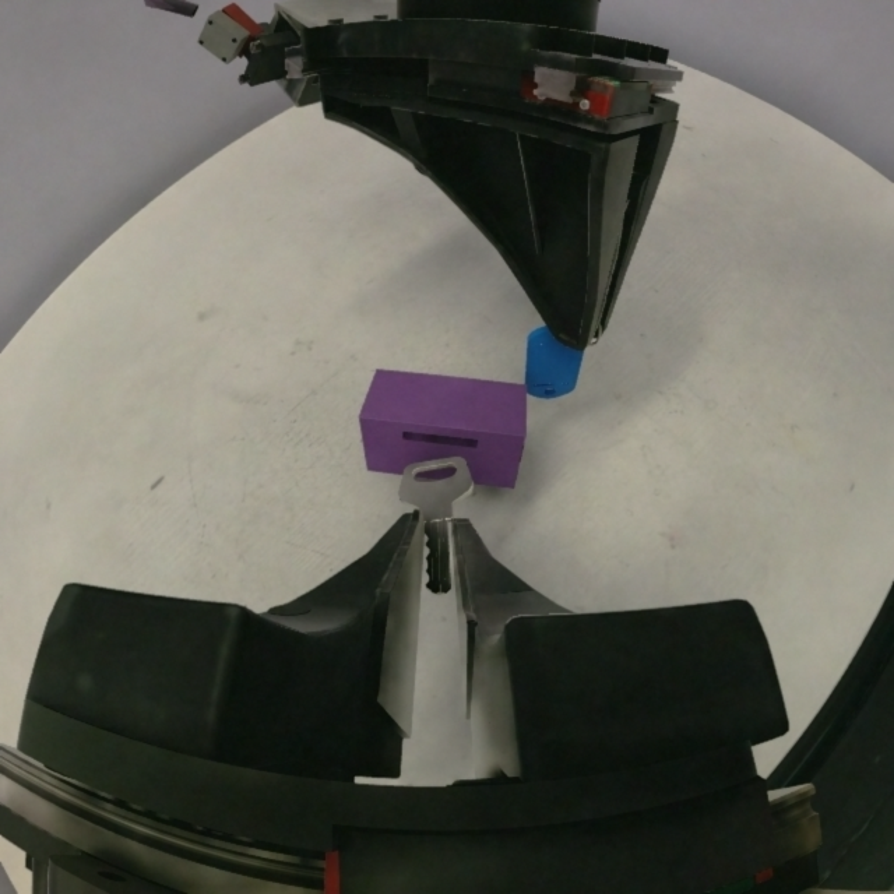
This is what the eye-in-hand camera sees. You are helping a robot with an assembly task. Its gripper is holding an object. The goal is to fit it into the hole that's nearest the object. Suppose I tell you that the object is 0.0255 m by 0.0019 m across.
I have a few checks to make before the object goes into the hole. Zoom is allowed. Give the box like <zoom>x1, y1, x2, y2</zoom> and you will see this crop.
<zoom>300, 390, 570, 660</zoom>
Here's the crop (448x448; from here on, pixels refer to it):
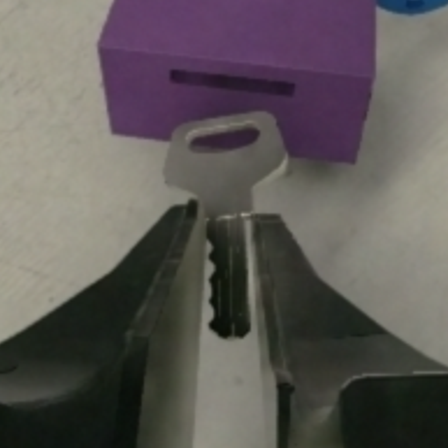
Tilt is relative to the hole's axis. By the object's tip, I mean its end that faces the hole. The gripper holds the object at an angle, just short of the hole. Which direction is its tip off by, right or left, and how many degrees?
Left, 9 degrees
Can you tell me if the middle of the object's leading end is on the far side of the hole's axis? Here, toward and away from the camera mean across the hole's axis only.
No
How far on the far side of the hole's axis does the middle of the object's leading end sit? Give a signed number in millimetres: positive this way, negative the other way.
-2.0
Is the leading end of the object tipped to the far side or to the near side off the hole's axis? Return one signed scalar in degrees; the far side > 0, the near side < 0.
+2
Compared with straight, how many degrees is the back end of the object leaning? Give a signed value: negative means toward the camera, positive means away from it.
-2°
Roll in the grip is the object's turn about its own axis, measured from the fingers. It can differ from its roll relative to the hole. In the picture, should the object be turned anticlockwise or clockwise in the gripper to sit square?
clockwise
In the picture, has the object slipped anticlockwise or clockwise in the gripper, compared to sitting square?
anticlockwise
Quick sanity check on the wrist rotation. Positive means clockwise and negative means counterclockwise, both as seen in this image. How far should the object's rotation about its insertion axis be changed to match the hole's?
13°
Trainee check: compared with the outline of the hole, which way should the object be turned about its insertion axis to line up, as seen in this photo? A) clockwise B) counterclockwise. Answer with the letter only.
A
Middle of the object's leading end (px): (223, 119)
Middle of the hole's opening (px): (232, 82)
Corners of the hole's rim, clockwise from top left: (169, 68), (295, 83), (294, 97), (170, 82)
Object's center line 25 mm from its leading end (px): (225, 218)
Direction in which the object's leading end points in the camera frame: [-0.03, -0.74, 0.68]
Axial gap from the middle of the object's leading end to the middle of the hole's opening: 12.4 mm
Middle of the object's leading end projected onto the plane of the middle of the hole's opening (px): (231, 76)
